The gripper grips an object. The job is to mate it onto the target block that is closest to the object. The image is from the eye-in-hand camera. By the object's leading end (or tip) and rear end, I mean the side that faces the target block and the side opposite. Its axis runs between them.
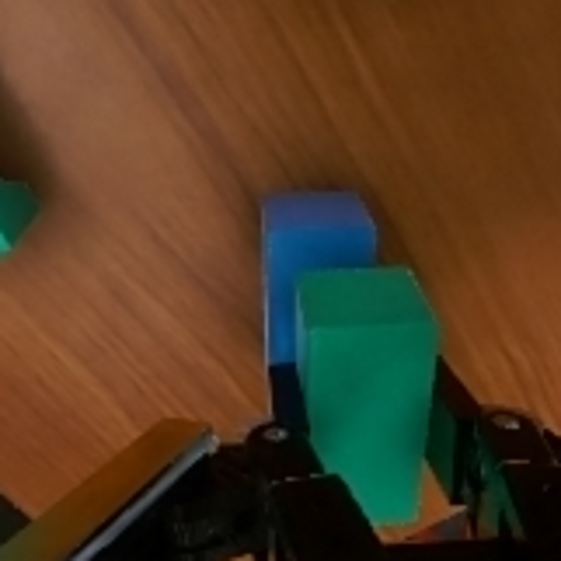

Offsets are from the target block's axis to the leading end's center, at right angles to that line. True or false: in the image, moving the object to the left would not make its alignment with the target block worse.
True
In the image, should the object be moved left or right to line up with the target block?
Left
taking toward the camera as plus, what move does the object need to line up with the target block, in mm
+7.9 mm
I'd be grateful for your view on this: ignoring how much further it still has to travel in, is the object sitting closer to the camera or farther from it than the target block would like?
farther
